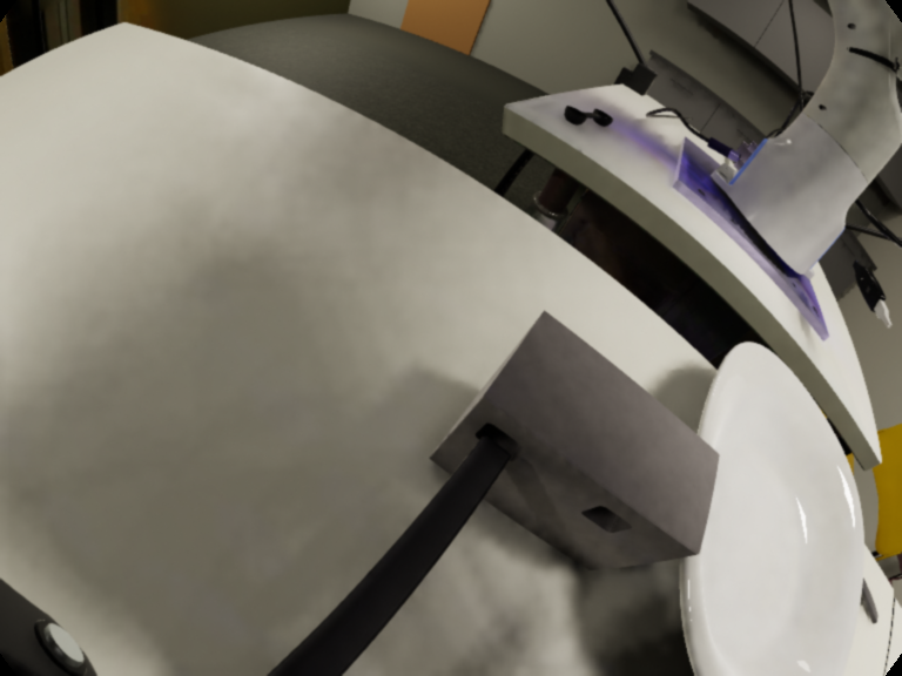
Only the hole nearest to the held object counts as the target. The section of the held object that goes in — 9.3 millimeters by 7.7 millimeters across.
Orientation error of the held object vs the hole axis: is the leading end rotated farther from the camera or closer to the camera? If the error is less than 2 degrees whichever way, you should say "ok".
ok
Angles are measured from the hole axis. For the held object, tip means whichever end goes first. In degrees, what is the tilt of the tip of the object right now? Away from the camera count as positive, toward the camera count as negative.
-2°
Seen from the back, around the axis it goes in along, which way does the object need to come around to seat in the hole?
Clockwise
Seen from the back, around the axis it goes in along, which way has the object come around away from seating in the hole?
Counterclockwise
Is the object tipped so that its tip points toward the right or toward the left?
Its tip points toward the right.
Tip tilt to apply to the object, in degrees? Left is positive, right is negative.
+2°
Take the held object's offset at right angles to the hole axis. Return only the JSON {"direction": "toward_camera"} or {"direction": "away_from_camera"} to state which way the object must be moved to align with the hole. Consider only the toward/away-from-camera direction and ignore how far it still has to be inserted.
{"direction": "away_from_camera"}
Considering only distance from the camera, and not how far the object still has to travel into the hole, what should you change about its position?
Move it farther from the camera
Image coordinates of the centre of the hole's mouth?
[500, 443]
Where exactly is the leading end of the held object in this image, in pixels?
[494, 449]
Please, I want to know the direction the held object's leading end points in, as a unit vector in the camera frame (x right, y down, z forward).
[0.58, -0.58, 0.57]
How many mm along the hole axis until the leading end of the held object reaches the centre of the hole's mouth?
3.3 mm
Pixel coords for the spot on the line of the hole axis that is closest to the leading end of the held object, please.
[493, 452]
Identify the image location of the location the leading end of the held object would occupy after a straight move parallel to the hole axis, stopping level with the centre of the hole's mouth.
[501, 439]
